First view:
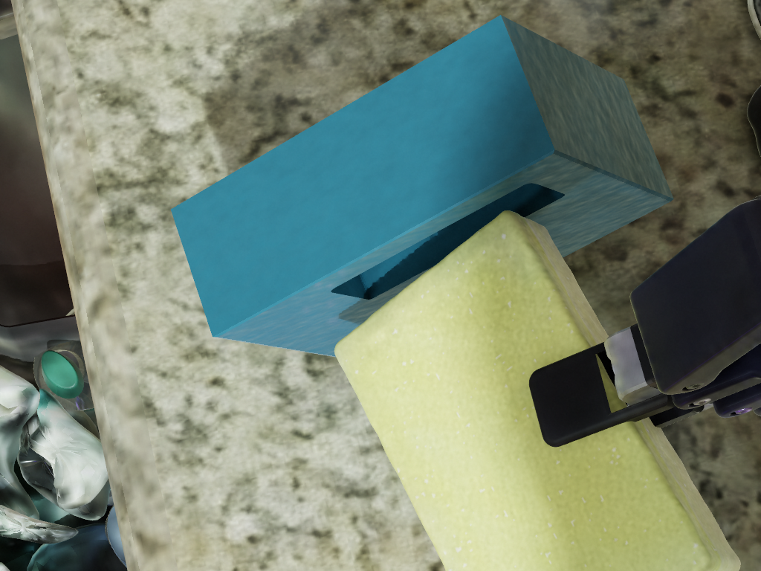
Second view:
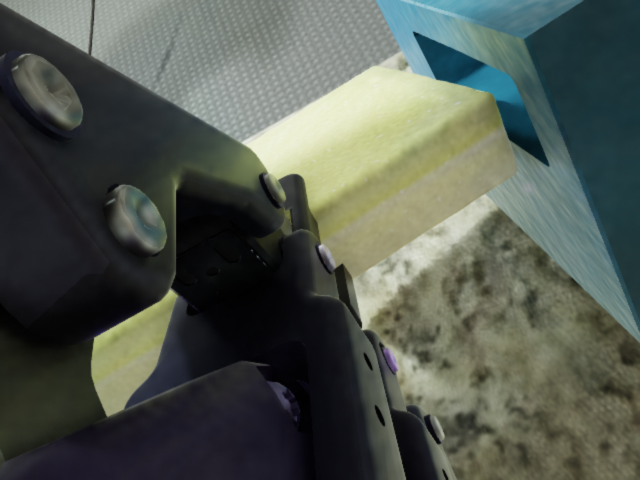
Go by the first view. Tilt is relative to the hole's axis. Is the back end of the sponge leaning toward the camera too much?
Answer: Yes
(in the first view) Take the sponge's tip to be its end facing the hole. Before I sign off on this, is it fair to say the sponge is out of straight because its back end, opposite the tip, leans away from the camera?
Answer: No
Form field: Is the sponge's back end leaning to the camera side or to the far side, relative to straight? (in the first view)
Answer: The back end leans 9° to the camera side.
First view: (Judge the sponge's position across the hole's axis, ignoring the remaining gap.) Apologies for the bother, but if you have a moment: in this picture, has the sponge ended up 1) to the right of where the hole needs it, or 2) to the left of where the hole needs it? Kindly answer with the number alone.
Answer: 2
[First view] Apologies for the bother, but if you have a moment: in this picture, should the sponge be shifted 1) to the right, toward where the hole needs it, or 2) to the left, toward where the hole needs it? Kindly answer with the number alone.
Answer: 1
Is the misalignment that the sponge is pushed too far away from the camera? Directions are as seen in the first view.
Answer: Yes
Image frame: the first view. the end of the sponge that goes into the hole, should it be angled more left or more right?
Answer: right
